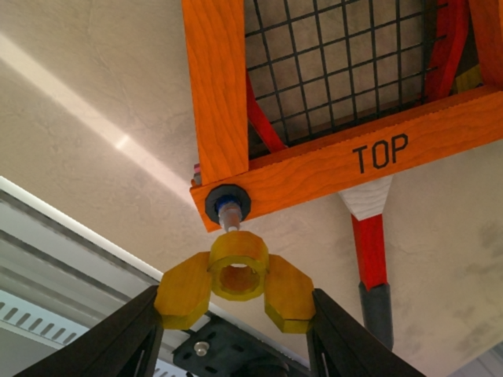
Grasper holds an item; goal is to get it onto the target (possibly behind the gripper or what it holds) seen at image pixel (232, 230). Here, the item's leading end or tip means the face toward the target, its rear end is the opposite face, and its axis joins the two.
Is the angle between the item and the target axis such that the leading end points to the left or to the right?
Right
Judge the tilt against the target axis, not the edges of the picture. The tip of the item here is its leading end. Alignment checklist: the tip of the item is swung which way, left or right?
right
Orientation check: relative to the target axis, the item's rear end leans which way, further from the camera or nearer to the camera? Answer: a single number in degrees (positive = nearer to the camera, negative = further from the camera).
-2
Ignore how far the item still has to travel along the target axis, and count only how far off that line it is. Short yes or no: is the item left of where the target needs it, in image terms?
No
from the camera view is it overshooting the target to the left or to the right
to the right
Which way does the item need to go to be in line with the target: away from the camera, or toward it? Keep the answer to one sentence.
It needs to go away from the camera.
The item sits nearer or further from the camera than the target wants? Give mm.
Nearer, 6.2 mm.
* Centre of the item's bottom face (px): (239, 252)
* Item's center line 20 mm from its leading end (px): (237, 294)
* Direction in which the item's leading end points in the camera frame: [0.00, -0.48, 0.88]
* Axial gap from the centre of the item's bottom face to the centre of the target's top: 24.9 mm
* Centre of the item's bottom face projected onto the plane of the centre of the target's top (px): (233, 219)
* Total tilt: 10 degrees
